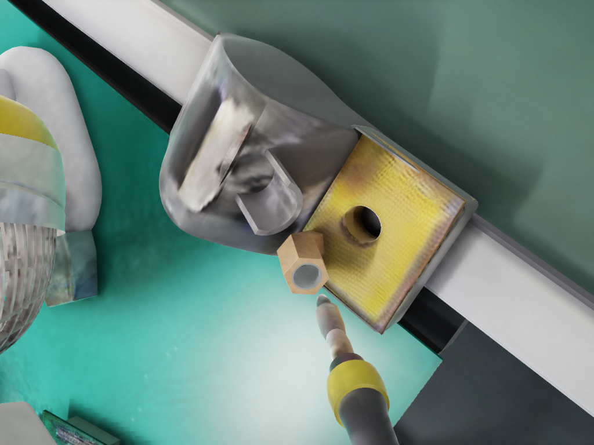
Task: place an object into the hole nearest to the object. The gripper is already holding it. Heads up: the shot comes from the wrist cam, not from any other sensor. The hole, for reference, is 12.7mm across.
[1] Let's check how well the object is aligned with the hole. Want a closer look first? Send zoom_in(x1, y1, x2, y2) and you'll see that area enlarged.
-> zoom_in(260, 240, 380, 360)
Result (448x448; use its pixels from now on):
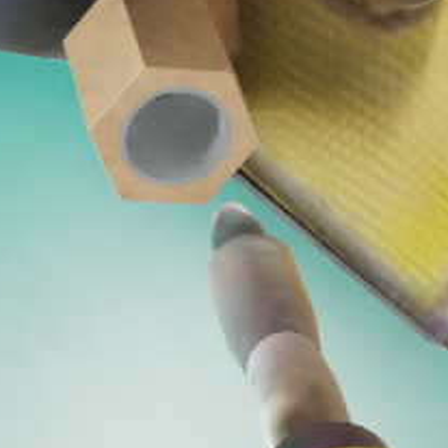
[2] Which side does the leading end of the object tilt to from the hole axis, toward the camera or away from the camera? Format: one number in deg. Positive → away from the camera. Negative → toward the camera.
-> +5
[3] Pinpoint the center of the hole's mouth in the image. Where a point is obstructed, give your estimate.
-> [175, 137]
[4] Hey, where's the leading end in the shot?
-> [227, 210]
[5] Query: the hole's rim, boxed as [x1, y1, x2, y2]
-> [125, 92, 225, 181]
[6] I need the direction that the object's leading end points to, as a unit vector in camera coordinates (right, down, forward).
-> [-0.13, -0.35, 0.93]
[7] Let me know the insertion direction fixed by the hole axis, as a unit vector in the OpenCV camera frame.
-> [-0.15, -0.43, 0.89]
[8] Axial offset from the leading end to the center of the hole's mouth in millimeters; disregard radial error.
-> 19.7 mm
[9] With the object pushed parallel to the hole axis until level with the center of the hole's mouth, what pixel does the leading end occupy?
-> [198, 129]
